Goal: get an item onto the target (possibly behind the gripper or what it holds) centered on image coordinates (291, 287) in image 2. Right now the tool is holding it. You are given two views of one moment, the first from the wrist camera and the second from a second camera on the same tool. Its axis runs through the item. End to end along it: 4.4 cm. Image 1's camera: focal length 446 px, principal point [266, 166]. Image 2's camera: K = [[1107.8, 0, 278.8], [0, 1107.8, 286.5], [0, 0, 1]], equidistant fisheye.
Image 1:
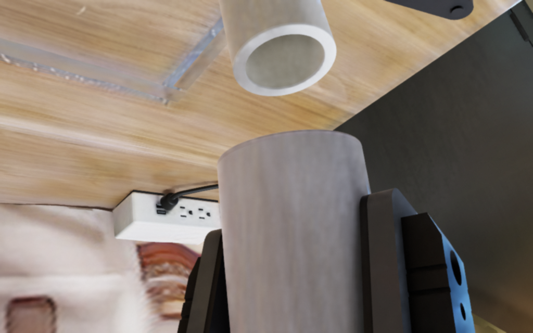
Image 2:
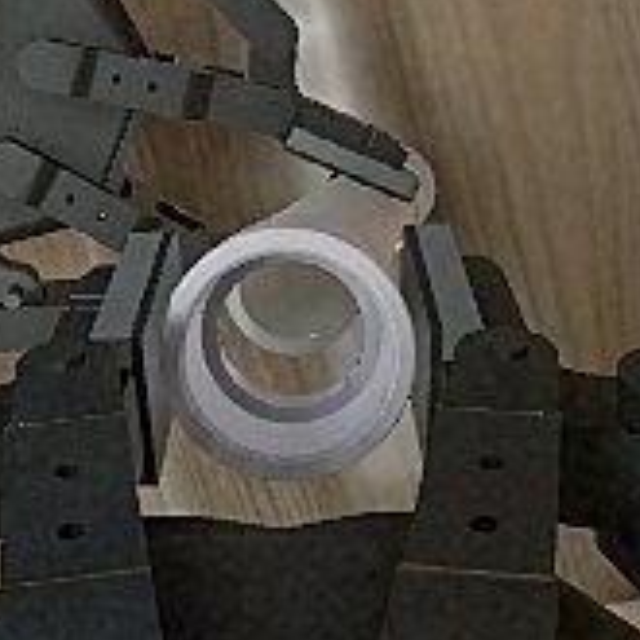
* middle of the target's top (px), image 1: [285, 64]
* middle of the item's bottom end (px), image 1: [288, 156]
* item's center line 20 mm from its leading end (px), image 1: [300, 241]
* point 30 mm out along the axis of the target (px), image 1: [313, 168]
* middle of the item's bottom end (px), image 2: [294, 315]
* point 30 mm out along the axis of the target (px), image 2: [258, 320]
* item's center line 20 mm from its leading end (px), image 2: [291, 332]
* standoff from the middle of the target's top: 25 mm
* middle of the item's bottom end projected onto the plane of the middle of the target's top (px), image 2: [317, 289]
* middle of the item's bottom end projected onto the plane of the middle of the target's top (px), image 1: [268, 74]

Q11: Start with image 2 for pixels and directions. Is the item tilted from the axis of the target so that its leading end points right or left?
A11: left

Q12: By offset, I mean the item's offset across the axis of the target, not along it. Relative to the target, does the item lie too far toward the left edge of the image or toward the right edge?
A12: It lies too far toward the right edge.

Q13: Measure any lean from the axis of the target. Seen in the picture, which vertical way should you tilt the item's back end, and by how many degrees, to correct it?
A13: Down, 5°

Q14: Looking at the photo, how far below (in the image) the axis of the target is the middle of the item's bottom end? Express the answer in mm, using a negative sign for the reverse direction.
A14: 0

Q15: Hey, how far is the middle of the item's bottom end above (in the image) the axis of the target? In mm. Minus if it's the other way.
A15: 0

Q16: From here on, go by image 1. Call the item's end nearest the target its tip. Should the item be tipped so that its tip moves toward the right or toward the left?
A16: Its tip should move toward the left.
